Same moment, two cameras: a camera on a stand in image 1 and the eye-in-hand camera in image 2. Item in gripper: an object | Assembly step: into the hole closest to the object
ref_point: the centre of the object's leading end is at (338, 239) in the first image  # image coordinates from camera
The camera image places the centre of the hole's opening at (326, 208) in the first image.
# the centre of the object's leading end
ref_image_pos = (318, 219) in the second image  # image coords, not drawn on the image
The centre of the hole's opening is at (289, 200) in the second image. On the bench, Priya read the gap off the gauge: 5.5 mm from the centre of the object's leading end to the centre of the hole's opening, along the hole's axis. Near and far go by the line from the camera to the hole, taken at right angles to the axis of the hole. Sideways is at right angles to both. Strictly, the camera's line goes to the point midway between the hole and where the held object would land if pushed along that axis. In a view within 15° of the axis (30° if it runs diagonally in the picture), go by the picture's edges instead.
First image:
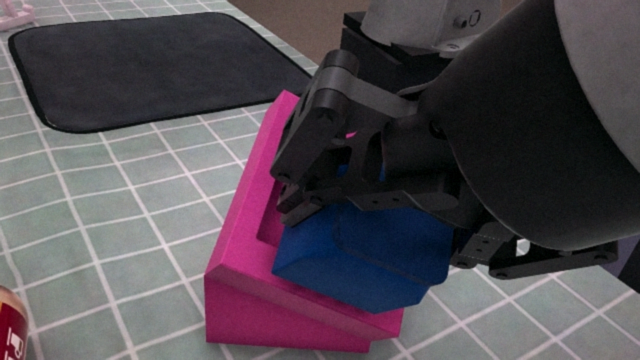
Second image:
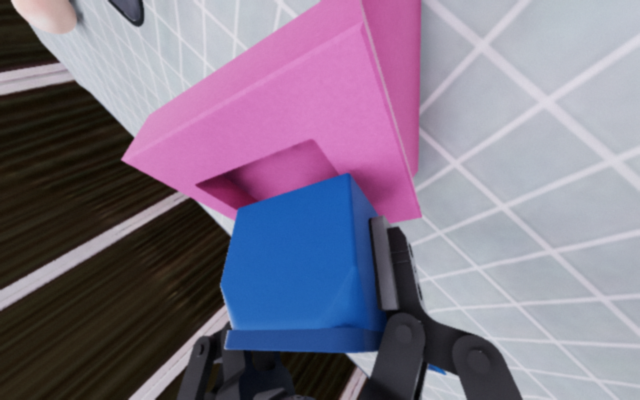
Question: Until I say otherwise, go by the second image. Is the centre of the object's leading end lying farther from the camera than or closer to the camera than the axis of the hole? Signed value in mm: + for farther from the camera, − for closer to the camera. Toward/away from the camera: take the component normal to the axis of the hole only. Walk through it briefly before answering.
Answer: The second image: leading end at (318, 219), hole at (289, 200)
The first image: leading end at (338, 239), hole at (326, 208)
Let g be the gap along the axis, d the offset away from the second image's camera, and s the offset to the right in the second image
s ≈ 16.7 mm
In the second image it looks 8.8 mm out along the axis: 0.86 g + 0.51 d - 0.04 s = 8.8
In the first image it looks -4.0 mm out along the axis: 0.53 g - 0.84 d + 0.06 s = -4.0
Solving: g = 5.4 mm, d = 9.4 mm
Final answer: 9.4
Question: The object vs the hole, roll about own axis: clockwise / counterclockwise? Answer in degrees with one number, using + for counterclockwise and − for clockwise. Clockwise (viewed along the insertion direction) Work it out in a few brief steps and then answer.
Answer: Across its leading end, its midline runs from (274, 230) to (372, 206)
Matched to the hole, that would run from (274, 230) to (373, 207)
So it's rolled about 1° counterclockwise
Final answer: 1
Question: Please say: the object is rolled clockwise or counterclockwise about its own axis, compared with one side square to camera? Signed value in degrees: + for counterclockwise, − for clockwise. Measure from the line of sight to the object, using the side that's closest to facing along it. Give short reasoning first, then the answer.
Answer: Across its leading end, its midline runs from (274, 230) to (372, 206)
Square to the camera, that would run from (263, 219) to (374, 220)
So it's rolled about 29° counterclockwise
Final answer: 29
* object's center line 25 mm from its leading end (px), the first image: (362, 227)
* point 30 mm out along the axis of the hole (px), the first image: (353, 190)
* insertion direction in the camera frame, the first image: [-0.44, 0.33, 0.84]
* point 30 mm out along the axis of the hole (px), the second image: (283, 256)
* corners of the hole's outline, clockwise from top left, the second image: (193, 184), (312, 137), (367, 214), (276, 233)
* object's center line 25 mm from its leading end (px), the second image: (318, 264)
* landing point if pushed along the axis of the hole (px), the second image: (319, 211)
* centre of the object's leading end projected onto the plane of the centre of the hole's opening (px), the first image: (333, 242)
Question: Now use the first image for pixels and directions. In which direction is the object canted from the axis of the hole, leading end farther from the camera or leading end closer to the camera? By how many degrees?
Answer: 1 degree closer
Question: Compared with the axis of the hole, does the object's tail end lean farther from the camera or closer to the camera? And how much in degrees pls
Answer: 1 degree farther
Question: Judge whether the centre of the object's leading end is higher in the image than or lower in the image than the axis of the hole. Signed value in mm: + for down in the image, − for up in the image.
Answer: 17.8
